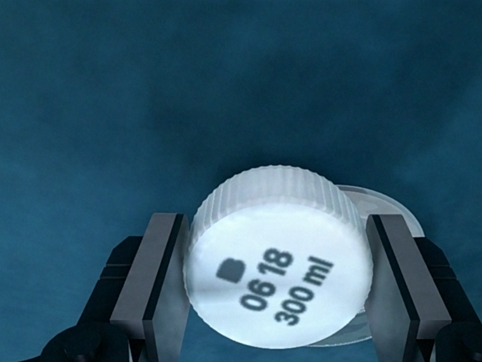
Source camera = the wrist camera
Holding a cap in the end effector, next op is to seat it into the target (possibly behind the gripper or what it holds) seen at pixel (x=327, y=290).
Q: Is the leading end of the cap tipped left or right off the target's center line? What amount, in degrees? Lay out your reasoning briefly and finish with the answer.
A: Leading end at (277, 238)
10 mm back along its center line: (277, 263)
If it were straight, that would be at (278, 270)
The difference has a component of 0.5 px right
At about 4.47 px/mm, that's 0.5 / 4.47 = 0.1 mm
Its rear end leans asin(0.1 / 10) = 1° that way, so its leading end points left
Answer: 1° left
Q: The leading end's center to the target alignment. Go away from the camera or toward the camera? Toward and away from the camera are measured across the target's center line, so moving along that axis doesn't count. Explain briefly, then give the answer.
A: Leading end at (277, 238), target at (327, 290)
Gap along the axis ≈ 6.2 mm
Pushed straight in, it lands at (276, 220)
Its miss has a component of 72.6 px toward the camera
Scale that way ≈ 2.5 px/mm
Offset = 72.6 / 2.5 = 29.0 mm
Answer: away
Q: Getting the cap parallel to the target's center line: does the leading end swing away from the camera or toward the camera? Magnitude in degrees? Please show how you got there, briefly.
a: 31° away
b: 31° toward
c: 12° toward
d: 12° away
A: If it were straight, the cap would be seen about 46° from end-on
It's seen about 34° from end-on
Its rear end leans 46 - 34 = 12° toward the camera, so its leading end points away from the camera
Answer: c
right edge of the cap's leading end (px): (359, 232)
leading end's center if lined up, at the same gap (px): (329, 307)
